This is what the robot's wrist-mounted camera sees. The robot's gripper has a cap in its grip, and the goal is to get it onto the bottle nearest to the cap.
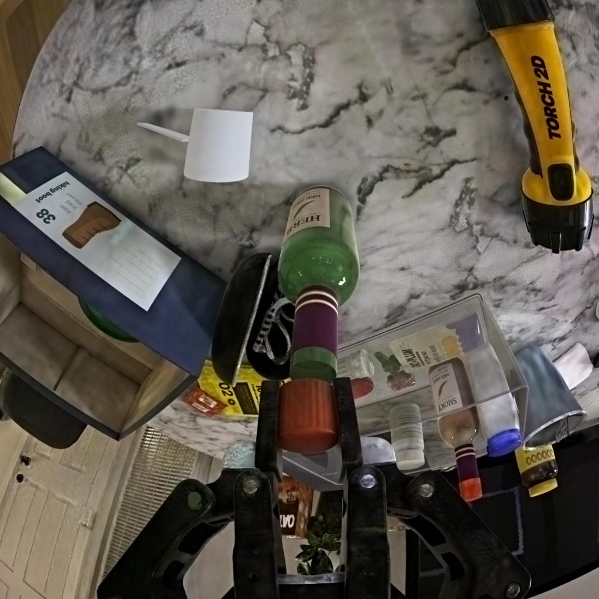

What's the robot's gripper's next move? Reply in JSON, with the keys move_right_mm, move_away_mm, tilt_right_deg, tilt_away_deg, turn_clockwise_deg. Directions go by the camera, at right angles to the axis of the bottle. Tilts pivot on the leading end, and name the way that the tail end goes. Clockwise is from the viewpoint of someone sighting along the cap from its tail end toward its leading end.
{"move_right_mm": 2.2, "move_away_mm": 1.4, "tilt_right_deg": -5, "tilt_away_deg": 1, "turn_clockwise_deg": 0}
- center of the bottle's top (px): [312, 375]
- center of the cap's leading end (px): [306, 394]
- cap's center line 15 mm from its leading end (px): [307, 427]
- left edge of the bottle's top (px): [288, 373]
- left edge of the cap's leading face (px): [276, 394]
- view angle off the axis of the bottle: 55°
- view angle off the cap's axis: 58°
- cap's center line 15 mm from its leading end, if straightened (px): [303, 427]
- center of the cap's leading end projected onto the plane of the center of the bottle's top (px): [307, 373]
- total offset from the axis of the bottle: 2.6 mm
